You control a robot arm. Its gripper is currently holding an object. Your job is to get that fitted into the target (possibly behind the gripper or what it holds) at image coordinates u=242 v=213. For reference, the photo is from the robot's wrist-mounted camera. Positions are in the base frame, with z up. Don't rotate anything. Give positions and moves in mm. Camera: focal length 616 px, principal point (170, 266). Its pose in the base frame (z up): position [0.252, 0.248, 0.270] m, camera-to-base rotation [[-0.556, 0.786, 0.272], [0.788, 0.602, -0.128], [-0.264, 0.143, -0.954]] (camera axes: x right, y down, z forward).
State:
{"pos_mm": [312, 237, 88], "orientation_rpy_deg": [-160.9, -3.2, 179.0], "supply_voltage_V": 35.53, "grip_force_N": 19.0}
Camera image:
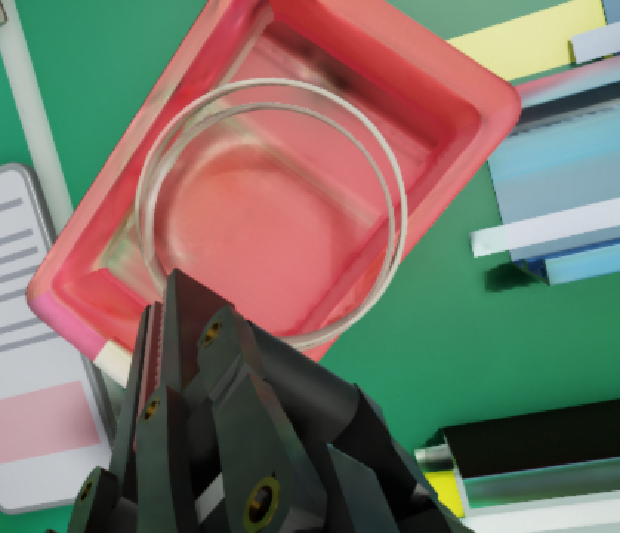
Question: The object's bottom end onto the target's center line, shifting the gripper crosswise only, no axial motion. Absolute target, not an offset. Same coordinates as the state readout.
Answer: [315, 228, 88]
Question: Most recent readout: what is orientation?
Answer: [-160.9, -3.2, 179.0]
